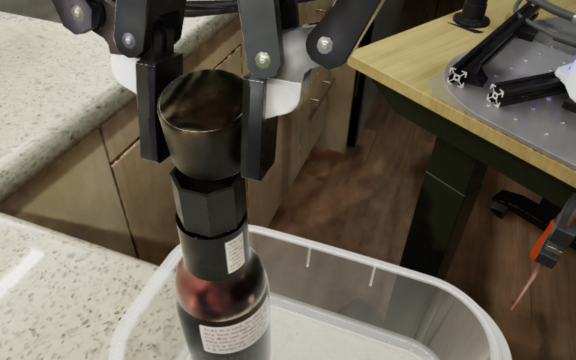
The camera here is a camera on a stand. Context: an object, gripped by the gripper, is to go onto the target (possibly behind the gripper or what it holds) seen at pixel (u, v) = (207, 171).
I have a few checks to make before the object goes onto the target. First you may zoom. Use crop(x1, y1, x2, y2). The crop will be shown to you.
crop(140, 50, 350, 260)
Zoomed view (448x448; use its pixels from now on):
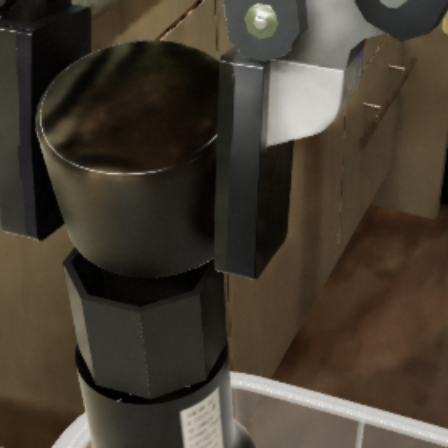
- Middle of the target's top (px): (142, 259)
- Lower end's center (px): (159, 206)
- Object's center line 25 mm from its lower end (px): (136, 103)
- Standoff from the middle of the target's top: 6.8 mm
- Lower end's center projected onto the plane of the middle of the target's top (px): (161, 235)
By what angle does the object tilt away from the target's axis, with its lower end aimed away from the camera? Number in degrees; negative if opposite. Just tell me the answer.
10
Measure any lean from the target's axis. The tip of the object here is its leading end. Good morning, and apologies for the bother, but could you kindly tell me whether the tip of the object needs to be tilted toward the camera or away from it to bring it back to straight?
Toward
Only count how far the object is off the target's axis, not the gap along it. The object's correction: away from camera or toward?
Toward the camera.
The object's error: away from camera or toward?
Away from the camera.
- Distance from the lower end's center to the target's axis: 7.6 mm
